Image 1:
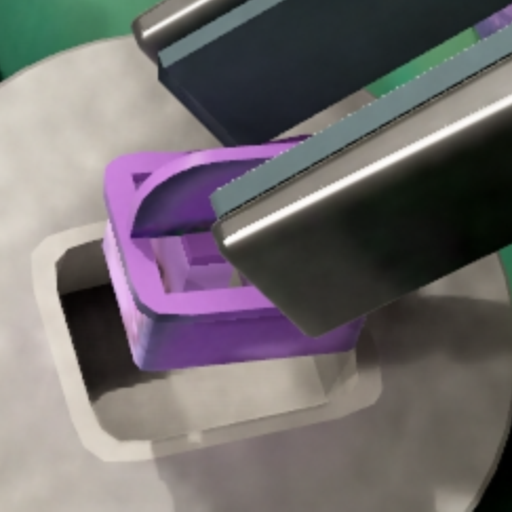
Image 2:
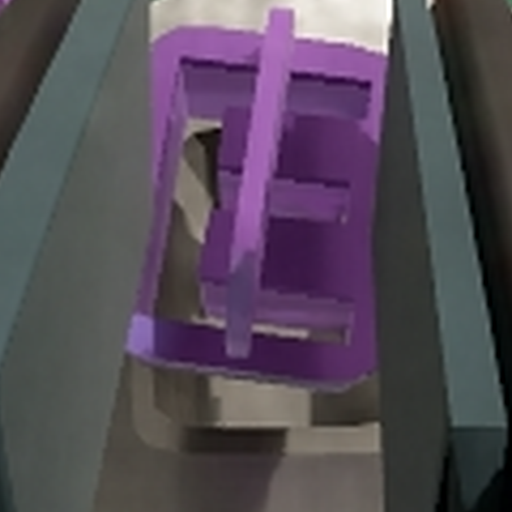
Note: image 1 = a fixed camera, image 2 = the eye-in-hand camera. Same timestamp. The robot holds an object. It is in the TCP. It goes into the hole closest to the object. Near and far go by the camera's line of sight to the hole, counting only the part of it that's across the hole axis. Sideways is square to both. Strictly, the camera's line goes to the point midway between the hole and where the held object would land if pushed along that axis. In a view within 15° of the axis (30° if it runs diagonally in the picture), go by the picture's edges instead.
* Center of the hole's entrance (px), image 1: (206, 319)
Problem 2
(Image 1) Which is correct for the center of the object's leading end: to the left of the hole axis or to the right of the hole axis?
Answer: Right
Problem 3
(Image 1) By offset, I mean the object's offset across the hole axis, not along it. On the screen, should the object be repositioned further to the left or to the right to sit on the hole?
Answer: It should be repositioned further to the left.
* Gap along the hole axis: 8.0 mm
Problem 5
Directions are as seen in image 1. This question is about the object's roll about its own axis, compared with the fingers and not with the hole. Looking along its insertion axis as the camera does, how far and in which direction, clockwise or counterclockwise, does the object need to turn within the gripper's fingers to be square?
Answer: It needs to turn 4.4° counterclockwise in the fingers.
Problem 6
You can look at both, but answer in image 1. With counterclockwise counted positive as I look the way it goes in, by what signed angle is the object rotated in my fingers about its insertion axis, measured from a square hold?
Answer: -4.4°
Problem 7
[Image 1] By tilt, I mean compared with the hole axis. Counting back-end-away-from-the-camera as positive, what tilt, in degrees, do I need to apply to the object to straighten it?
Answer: -12.0 degrees
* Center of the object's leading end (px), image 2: (260, 242)
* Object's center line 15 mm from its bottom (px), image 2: (261, 176)
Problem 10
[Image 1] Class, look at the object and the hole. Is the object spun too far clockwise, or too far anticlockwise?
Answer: clockwise
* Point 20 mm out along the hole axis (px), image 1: (245, 242)
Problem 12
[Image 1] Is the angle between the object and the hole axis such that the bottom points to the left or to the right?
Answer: Right
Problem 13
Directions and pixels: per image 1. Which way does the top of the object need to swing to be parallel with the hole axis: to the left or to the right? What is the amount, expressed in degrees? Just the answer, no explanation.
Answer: 6.7° right
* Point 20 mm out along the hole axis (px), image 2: (228, 175)
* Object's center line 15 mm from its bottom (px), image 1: (254, 200)
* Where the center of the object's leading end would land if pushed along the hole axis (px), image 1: (213, 320)
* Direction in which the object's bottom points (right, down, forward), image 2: [-0.05, 0.39, 0.92]
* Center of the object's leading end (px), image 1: (228, 290)
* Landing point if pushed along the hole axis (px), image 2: (280, 275)
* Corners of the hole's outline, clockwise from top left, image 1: (43, 245), (303, 194), (369, 393), (104, 451)
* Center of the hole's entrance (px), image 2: (283, 267)
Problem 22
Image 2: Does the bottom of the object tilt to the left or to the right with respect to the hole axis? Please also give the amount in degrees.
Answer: 9.9° left
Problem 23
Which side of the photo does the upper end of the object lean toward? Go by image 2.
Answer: The right.
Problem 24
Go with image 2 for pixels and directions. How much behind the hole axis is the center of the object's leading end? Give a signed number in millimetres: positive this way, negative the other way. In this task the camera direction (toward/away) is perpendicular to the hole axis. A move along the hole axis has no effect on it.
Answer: -0.5
